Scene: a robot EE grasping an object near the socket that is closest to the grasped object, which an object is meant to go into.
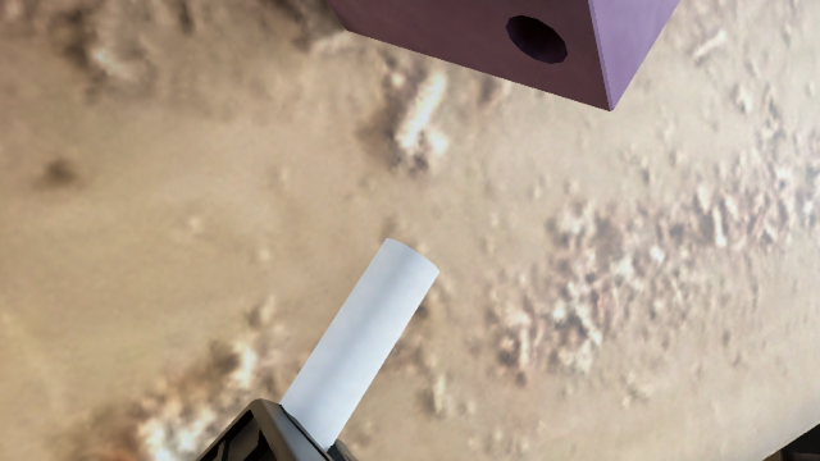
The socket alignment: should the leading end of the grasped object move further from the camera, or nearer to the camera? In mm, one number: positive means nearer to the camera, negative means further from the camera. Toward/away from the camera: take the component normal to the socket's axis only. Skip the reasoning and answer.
-0.5
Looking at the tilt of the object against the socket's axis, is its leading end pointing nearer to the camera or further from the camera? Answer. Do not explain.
further
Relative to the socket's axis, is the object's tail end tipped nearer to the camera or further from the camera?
nearer
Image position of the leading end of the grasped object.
(412, 256)
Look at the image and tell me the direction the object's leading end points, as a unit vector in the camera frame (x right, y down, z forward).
[0.53, -0.82, 0.22]
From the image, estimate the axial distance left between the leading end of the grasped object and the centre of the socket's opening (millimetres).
33.9 mm
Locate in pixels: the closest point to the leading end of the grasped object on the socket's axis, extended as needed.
(400, 249)
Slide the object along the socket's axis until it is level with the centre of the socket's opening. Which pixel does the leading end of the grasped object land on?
(548, 45)
